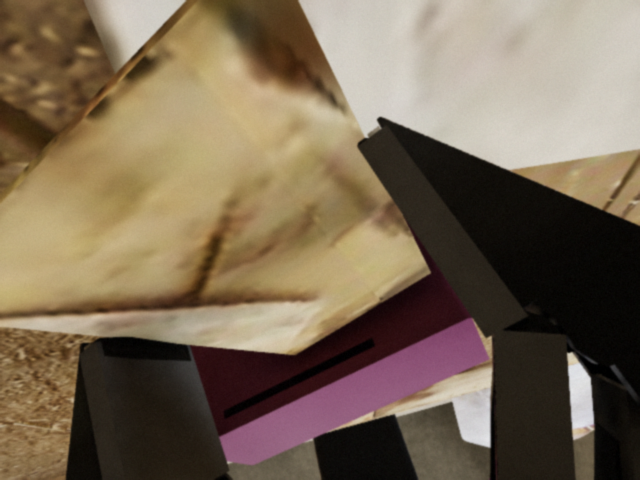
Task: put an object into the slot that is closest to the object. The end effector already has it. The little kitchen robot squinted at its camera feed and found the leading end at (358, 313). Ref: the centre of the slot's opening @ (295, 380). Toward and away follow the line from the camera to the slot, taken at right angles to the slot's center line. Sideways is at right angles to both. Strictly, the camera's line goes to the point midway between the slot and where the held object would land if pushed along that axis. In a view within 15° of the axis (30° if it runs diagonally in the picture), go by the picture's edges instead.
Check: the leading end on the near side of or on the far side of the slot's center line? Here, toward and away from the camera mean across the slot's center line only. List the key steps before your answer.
Leading end at (358, 313), slot at (295, 380)
Gap along the axis ≈ 3.7 mm
Pushed straight in, it lands at (362, 317)
Its miss has a component of 21.4 px to the near side
Scale that way ≈ 2.26 px/mm
Offset = 21.4 / 2.26 = 9.5 mm
Final answer: Near side
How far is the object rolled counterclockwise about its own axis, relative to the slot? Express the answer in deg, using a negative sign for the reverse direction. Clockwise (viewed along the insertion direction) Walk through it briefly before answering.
Across its leading end, its midline runs from (295, 352) to (429, 270)
Matched to the slot, that would run from (294, 349) to (431, 273)
So it's rolled about 2° counterclockwise
Final answer: +2
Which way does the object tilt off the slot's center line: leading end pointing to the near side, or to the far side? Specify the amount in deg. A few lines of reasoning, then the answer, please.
If it were straight, the object would be seen about 32° from end-on
It's seen about 25° from end-on
Its back end leans 32 - 25 = 7° to the near side, so its leading end points to the far side
Final answer: Far side, 7 deg
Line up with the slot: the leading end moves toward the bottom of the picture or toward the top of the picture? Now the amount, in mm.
Down, 33.4 mm
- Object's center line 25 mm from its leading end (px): (328, 298)
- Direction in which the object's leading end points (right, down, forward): [0.48, 0.36, 0.80]
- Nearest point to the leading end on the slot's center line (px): (290, 377)
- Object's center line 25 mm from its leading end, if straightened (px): (329, 283)
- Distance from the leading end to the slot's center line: 34.7 mm
